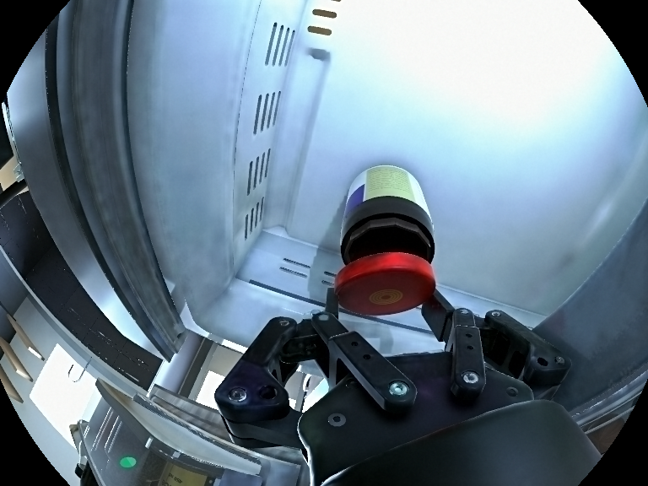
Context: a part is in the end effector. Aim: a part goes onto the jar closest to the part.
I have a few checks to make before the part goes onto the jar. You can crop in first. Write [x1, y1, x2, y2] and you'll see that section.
[320, 170, 490, 340]
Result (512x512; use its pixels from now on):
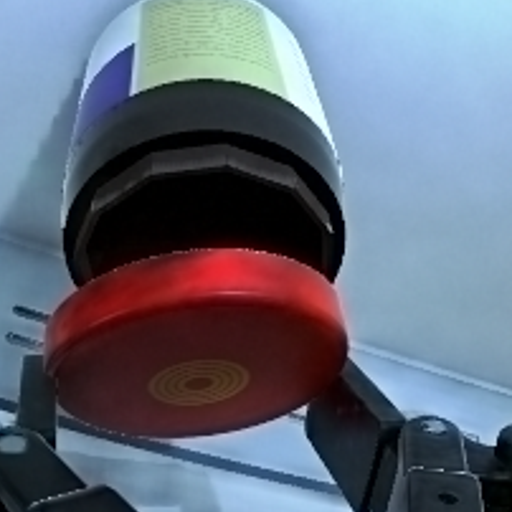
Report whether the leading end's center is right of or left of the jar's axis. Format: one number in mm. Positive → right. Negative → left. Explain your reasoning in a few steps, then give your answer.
Leading end at [194, 337], jar at [205, 276]
Gap along the axis ≈ 10.0 mm
Pushed straight on, it lands at [194, 304]
Its miss has a component of 10.9 px left
Scale that way ≈ 4.54 px/mm
Offset = 10.9 / 4.54 = 2.4 mm
Final answer: -2.4
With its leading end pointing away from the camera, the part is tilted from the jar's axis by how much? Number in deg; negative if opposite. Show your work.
If it were straight, the part would be seen about 48° from end-on
It's seen about 61° from end-on
Its tail end leans 61 - 48 = 13° away from the camera, so its leading end points towards the camera
Final answer: -13
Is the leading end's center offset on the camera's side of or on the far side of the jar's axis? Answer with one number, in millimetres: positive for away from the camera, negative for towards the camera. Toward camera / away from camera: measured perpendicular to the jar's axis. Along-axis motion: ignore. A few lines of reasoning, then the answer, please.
Leading end at [194, 337], jar at [205, 276]
Gap along the axis ≈ 10.0 mm
Pushed straight on, it lands at [194, 304]
Its miss has a component of 27.6 px away from the camera
Scale that way ≈ 3.29 px/mm
Offset = 27.6 / 3.29 = 8.4 mm
Final answer: +8.4
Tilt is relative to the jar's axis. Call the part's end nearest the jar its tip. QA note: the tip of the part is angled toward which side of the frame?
Left
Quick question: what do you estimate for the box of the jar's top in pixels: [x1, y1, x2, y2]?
[75, 167, 334, 361]
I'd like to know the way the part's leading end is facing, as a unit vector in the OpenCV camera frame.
[0.04, -0.78, 0.63]
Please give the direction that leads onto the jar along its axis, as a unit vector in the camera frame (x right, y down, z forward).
[0.19, -0.62, 0.76]
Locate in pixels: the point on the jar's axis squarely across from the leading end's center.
[205, 309]
